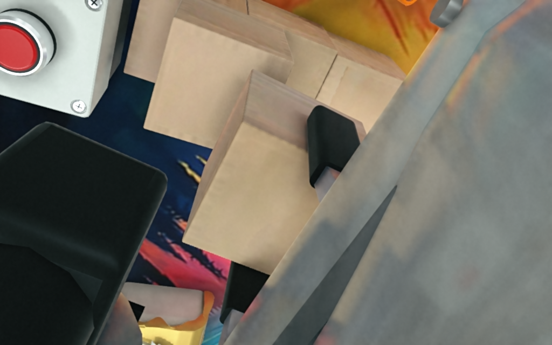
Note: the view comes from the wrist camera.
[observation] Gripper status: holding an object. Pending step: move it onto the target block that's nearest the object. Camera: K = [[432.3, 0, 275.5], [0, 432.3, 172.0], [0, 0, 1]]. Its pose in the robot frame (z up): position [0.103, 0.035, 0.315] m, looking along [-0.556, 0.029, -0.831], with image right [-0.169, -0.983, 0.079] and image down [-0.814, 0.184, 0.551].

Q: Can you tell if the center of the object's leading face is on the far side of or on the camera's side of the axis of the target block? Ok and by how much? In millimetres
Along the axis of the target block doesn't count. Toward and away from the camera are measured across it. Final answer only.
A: 0 mm

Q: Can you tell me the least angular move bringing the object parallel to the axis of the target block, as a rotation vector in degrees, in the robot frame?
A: [5, -4, 0]

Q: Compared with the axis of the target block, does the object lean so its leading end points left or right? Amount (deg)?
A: right, 4°

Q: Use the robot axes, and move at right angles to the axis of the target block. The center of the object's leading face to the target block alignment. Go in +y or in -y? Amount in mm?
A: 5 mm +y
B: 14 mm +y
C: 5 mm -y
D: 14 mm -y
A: D

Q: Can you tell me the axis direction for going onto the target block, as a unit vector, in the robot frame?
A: [0.00, 0.00, -1.00]

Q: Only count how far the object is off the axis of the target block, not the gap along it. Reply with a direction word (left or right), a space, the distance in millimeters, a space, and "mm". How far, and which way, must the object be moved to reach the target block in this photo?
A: right 14 mm

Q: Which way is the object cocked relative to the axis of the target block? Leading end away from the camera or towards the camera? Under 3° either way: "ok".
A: away

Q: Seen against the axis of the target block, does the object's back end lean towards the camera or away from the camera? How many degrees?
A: towards, 4°

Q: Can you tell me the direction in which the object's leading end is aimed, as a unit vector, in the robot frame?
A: [-0.06, -0.08, -0.99]

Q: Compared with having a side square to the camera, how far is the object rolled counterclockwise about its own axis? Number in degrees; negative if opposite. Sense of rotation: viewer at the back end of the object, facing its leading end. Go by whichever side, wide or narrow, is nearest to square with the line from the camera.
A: -27

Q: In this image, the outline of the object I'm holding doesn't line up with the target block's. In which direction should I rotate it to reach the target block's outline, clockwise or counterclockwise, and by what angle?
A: Counterclockwise, 5°.

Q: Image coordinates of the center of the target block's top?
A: (292, 83)

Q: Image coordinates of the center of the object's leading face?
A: (280, 145)

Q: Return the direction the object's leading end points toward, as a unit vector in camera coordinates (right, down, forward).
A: [0.01, -0.51, 0.86]

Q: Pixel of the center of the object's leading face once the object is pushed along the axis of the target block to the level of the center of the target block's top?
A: (270, 89)
